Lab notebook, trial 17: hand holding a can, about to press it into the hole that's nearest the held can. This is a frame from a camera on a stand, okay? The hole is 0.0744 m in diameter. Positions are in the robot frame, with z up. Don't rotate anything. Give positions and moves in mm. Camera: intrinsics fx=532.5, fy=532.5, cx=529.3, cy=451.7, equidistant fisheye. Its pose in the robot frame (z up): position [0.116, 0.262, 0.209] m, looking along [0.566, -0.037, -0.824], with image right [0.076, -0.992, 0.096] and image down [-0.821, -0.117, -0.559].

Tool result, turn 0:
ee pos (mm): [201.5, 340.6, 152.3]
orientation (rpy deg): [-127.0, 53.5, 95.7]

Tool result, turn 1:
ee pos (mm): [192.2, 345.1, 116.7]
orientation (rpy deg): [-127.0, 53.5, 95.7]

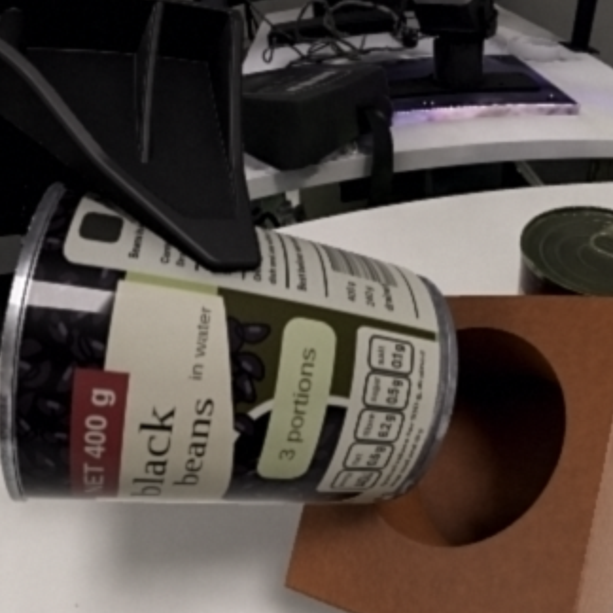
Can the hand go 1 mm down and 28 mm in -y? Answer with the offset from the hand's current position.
[0.0, -28.0, -1.0]

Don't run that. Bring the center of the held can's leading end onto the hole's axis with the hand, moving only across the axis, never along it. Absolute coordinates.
[181.1, 329.8, 119.9]

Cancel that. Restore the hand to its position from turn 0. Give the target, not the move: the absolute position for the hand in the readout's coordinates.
[201.5, 340.6, 152.3]
